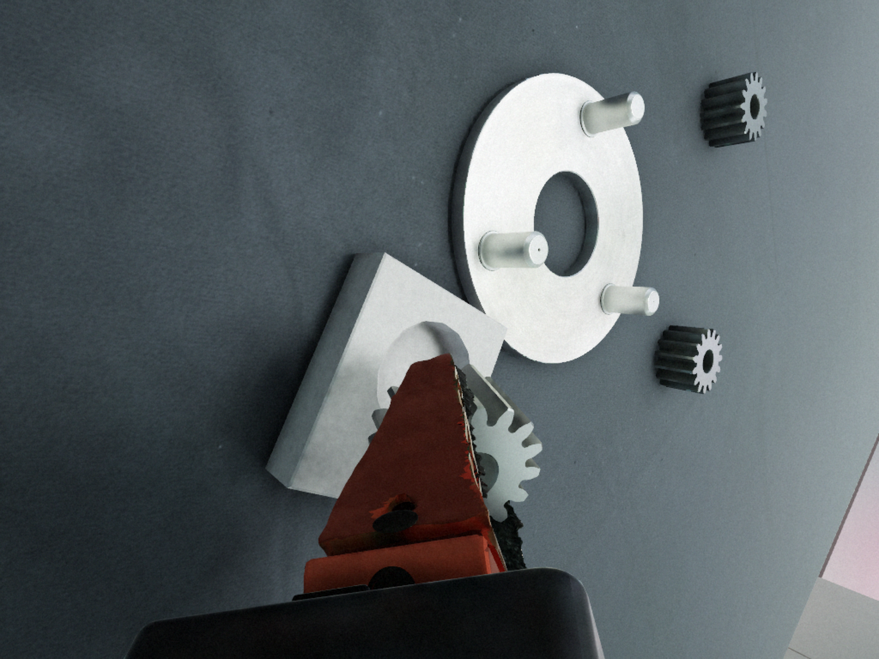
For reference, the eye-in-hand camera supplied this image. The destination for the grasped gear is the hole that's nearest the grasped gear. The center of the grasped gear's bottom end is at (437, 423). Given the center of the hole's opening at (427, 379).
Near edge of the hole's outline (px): (380, 362)
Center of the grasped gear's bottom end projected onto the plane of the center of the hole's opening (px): (383, 402)
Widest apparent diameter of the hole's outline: 118 px
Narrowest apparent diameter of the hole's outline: 91 px
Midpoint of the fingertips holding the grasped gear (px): (449, 435)
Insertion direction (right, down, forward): [-0.63, -0.10, 0.77]
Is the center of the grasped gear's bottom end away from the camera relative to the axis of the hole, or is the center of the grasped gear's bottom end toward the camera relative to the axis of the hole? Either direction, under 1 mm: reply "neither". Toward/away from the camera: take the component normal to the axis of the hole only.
Toward
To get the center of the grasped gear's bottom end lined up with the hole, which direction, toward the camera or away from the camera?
Away
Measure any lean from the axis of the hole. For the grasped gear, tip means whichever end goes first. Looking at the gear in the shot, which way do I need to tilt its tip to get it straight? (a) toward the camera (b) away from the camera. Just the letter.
a
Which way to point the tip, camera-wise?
Toward the camera.
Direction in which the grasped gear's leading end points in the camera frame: [-0.35, -0.39, 0.85]
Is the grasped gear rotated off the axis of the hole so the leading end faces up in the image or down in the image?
Up
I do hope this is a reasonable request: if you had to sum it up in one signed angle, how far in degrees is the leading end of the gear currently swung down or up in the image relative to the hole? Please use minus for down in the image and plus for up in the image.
+21.5°
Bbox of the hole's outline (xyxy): [377, 321, 470, 436]
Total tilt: 23.5 deg
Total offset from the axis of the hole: 19.9 mm
